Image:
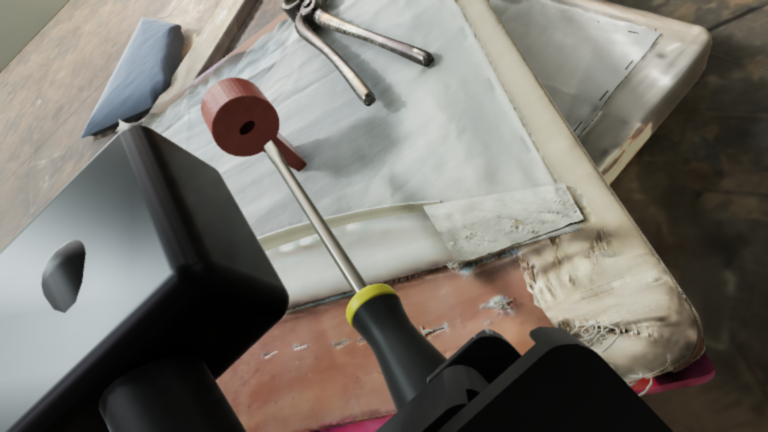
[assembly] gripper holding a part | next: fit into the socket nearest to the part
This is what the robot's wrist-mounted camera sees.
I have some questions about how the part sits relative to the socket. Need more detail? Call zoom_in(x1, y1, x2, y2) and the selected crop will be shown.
zoom_in(210, 90, 310, 190)
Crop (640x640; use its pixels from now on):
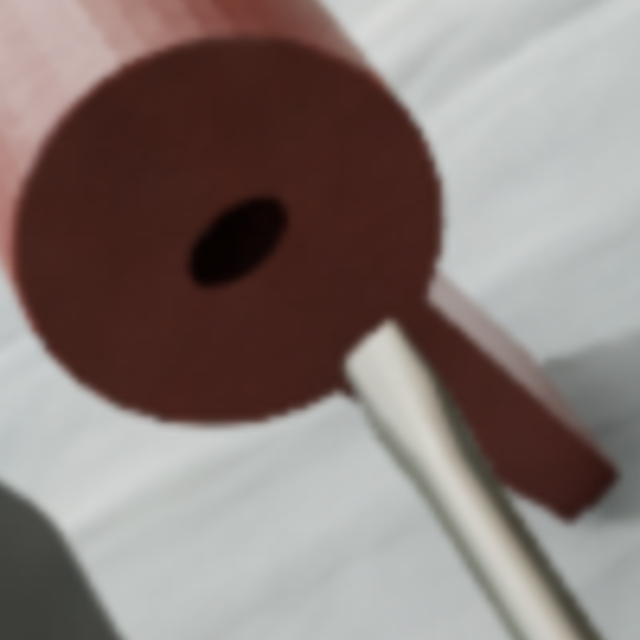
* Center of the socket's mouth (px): (238, 242)
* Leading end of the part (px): (367, 344)
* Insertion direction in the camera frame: [-0.51, -0.60, 0.62]
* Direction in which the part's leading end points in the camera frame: [-0.49, -0.60, 0.64]
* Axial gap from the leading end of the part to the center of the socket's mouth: 28 mm
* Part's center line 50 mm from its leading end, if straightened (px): (535, 592)
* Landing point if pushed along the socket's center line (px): (288, 227)

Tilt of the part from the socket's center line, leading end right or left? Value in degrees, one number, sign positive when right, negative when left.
1

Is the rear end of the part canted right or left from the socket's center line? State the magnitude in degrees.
Left, 1°
